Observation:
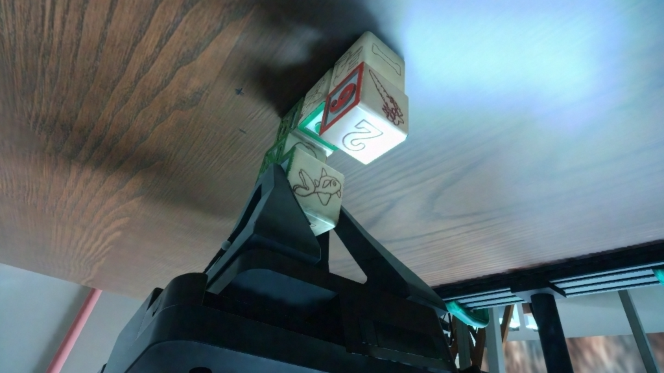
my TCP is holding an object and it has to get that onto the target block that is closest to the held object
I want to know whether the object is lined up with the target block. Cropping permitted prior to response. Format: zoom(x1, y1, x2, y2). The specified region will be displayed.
zoom(230, 70, 400, 240)
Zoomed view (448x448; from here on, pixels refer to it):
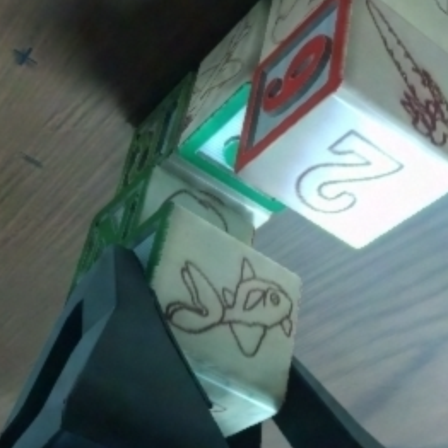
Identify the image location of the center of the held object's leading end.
[196, 268]
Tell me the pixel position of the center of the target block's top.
[264, 153]
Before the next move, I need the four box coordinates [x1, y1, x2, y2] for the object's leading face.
[92, 195, 304, 329]
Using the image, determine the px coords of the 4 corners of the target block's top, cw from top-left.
[171, 153], [250, 77], [361, 154], [276, 217]
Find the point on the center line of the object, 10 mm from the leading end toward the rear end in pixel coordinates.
[186, 310]
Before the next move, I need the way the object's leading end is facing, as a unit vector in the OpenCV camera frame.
[0.14, -0.82, 0.56]
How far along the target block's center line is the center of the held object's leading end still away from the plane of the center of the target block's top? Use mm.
37.8 mm
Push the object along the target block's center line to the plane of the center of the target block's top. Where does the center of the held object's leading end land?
[227, 132]
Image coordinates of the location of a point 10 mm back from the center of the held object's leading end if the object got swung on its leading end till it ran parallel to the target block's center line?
[186, 310]
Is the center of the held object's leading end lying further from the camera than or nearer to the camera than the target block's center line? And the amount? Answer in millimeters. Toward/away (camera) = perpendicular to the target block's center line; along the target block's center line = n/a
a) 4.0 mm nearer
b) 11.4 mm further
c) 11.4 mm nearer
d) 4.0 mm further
a
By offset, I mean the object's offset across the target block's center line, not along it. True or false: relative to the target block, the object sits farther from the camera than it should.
False
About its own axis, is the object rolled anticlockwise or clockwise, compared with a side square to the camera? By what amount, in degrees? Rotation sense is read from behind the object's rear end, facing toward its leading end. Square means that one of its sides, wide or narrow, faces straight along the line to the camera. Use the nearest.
27° clockwise
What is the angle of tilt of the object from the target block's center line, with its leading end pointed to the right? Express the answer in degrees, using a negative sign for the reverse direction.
0
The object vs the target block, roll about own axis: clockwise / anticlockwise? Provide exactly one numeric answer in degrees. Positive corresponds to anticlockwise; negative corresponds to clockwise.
-1
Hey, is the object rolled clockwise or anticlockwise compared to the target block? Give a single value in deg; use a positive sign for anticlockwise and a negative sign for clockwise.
-1
